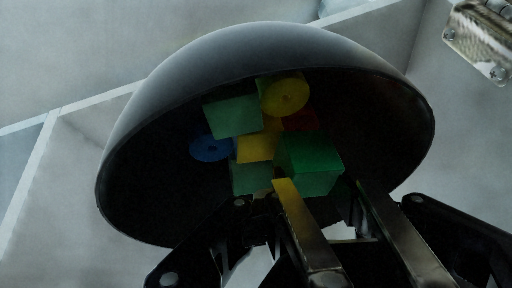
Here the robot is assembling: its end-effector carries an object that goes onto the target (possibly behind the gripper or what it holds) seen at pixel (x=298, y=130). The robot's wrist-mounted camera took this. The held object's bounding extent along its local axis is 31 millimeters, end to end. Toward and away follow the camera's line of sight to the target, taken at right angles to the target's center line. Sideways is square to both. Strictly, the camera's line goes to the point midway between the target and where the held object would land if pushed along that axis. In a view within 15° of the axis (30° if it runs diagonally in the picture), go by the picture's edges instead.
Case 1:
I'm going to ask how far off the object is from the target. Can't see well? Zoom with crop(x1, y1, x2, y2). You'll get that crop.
crop(220, 80, 350, 210)
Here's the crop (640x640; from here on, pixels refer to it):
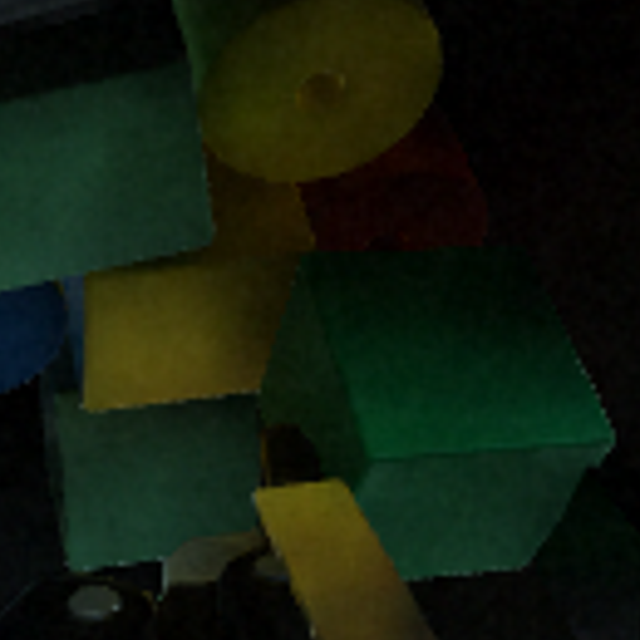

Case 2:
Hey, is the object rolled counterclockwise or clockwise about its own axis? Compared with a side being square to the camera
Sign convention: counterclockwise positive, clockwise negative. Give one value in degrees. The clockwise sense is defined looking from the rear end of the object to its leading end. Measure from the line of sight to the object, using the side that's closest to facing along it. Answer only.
-27

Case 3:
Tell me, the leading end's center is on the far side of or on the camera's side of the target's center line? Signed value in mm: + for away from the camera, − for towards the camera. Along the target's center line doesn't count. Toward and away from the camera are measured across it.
-6.2

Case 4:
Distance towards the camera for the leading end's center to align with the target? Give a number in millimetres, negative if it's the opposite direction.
-6.2

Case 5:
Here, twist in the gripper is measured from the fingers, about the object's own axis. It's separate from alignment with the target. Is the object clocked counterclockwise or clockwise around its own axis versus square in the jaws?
Clockwise

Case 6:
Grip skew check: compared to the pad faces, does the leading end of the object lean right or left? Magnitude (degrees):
Left, 9°
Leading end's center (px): [384, 322]
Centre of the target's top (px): [386, 249]
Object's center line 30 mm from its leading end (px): [451, 510]
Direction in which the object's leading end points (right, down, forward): [-0.18, -0.77, 0.61]
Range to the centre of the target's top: 19.1 cm
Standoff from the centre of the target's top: 16.4 mm
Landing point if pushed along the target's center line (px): [351, 235]
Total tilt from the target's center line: 1°
